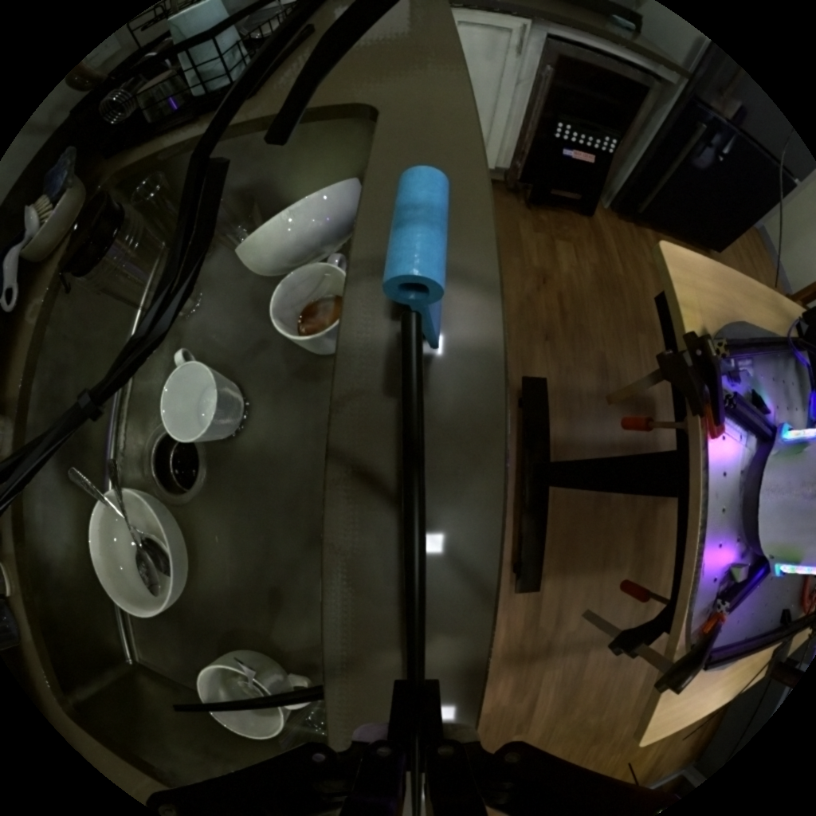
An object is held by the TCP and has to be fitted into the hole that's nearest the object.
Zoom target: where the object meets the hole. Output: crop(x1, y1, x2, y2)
crop(340, 260, 470, 390)
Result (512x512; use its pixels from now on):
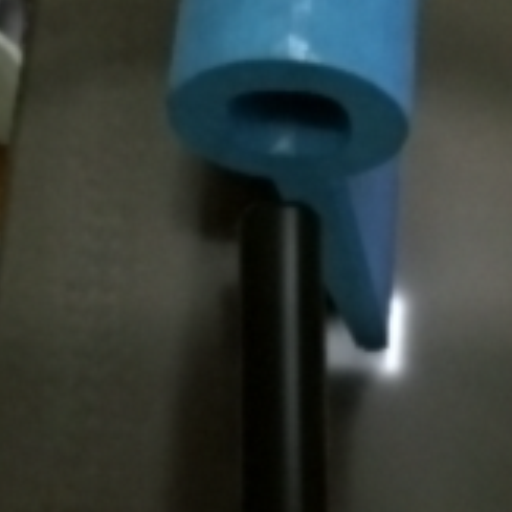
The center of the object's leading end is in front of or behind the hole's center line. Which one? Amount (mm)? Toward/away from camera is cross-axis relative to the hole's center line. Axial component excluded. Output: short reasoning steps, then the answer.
Leading end at (280, 212), hole at (287, 124)
Gap along the axis ≈ 7.1 mm
Pushed straight in, it lands at (286, 147)
Its miss has a component of 23.4 px away from the viewer
Scale that way ≈ 5.19 px/mm
Offset = 23.4 / 5.19 = 4.5 mm
So: Behind, 4.5 mm
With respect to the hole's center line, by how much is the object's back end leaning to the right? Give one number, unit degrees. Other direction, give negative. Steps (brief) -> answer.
Leading end at (280, 212)
20 mm back along its center line: (284, 412)
If it were straight, that would be at (261, 412)
The difference has a component of 22.7 px to the right
At about 11.22 px/mm, that's 22.7 / 11.22 = 2.0 mm
Its back end leans asin(2.0 / 20) = 6° that way, so its leading end points to the left
So: +6
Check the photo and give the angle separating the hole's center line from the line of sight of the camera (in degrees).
59°
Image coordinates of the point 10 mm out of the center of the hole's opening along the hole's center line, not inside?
(278, 218)
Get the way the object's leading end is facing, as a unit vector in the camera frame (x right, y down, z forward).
[-0.01, -0.98, 0.18]
